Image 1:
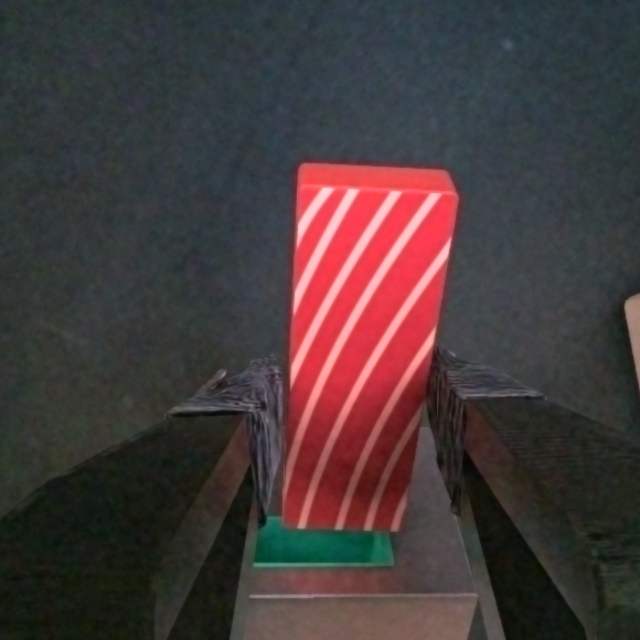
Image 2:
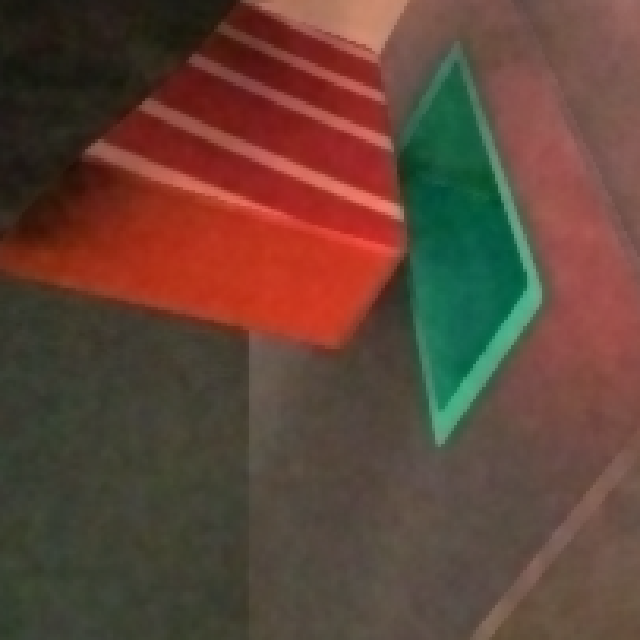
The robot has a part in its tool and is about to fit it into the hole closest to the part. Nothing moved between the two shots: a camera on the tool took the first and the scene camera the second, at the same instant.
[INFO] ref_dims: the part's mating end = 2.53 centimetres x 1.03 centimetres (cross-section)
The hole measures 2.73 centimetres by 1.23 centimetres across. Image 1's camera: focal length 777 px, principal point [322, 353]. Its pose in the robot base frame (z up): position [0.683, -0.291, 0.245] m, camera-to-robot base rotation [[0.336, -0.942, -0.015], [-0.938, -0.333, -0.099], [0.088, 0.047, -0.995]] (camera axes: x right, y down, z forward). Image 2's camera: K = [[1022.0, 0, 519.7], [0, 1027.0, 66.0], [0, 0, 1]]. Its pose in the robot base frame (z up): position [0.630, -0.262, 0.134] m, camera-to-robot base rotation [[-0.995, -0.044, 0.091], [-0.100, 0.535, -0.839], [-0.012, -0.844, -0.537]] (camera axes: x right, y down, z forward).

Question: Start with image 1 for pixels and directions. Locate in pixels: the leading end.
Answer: [341, 513]
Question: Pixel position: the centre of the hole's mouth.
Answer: [317, 540]
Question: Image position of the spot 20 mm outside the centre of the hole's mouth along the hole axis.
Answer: [323, 470]
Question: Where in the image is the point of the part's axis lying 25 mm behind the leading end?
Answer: [351, 422]
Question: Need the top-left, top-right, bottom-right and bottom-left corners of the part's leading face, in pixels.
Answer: [282, 494], [397, 498], [402, 533], [281, 529]
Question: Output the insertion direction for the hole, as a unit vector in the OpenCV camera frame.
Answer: [-0.07, 0.83, 0.55]
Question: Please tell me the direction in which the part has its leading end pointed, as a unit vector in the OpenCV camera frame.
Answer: [-0.06, 0.83, 0.56]
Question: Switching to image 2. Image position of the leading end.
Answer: [365, 187]
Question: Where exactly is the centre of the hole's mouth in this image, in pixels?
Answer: [449, 216]
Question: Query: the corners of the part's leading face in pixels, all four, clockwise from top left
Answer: [381, 49], [414, 255], [347, 356], [330, 136]
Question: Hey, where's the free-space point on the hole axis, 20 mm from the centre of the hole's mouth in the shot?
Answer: [189, 138]
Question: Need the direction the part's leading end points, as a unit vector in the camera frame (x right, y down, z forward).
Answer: [0.84, 0.33, 0.43]
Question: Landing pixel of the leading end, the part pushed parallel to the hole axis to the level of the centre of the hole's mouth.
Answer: [421, 204]
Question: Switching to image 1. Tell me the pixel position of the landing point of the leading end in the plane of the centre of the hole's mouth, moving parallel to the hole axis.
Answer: [339, 529]
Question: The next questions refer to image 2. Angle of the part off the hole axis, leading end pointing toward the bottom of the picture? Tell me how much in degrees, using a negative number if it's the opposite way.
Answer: 0.3
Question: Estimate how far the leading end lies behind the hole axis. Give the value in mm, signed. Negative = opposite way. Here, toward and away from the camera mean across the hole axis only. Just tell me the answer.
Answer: 6
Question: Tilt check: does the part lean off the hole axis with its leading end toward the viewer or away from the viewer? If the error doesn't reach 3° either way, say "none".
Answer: none
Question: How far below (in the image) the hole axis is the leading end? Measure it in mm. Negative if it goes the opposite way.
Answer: 0
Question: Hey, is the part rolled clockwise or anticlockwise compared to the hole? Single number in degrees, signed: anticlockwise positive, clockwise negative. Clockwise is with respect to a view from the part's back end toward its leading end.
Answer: -2.4
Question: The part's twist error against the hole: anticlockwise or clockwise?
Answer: The twist error is clockwise.
